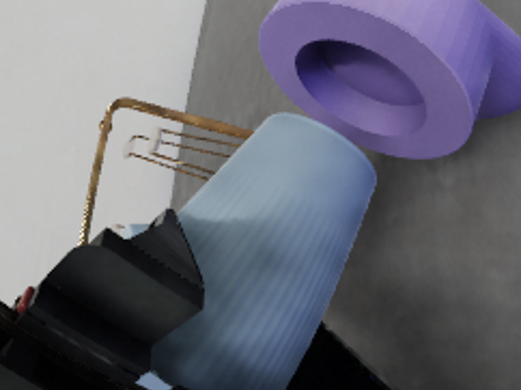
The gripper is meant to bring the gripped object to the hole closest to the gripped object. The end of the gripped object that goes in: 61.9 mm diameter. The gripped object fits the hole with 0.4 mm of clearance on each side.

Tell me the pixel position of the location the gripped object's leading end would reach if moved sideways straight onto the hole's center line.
[332, 139]
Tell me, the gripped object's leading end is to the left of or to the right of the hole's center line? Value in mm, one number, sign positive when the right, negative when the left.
-2
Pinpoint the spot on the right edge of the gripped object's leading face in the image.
[374, 185]
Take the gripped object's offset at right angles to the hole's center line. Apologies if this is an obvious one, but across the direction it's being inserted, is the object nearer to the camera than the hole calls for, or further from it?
further
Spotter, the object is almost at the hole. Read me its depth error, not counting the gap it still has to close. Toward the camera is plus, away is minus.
-21 mm
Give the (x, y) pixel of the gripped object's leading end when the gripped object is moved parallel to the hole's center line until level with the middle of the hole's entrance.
[344, 110]
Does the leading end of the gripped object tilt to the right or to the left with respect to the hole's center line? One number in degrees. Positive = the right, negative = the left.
1.2
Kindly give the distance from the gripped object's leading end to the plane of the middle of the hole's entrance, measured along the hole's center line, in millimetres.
25 mm
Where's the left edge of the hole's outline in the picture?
[295, 57]
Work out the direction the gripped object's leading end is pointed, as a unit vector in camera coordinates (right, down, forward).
[0.53, -0.75, 0.39]
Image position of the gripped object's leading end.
[320, 153]
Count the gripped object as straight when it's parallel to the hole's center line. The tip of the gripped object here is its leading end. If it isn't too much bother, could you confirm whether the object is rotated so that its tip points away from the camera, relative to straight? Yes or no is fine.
Yes
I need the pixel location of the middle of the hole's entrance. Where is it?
[358, 92]
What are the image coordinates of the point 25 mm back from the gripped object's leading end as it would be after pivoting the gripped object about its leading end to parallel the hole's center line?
[292, 200]
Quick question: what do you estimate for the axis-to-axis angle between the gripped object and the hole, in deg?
2.5°
